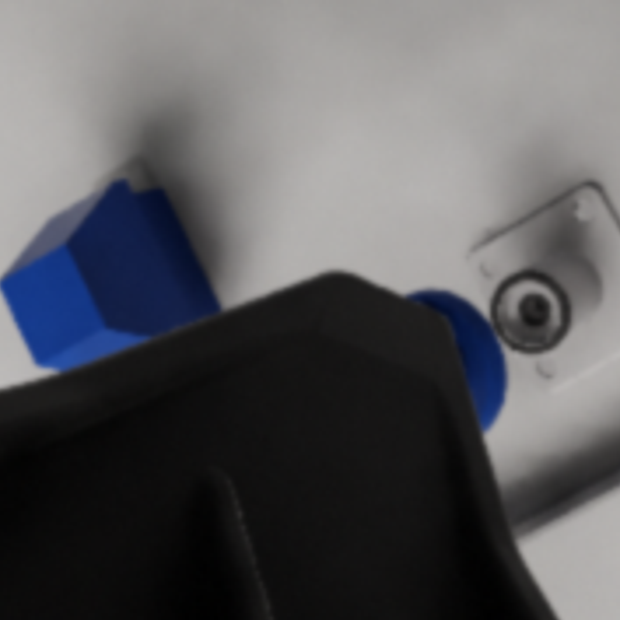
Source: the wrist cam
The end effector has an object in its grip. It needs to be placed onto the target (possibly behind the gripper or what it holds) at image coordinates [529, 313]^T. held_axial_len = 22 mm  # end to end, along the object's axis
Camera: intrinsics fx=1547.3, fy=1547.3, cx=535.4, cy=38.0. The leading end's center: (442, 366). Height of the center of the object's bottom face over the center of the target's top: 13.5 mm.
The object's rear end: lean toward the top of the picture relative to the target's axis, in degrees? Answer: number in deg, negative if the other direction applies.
-3
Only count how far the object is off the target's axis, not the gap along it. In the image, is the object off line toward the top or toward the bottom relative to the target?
Toward the bottom
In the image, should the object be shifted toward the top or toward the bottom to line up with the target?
Toward the top
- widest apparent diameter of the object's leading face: 161 px
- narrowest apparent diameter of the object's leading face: 127 px
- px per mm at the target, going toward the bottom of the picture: 10.0
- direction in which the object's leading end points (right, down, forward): [0.50, -0.06, 0.86]
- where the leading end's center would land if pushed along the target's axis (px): (485, 338)
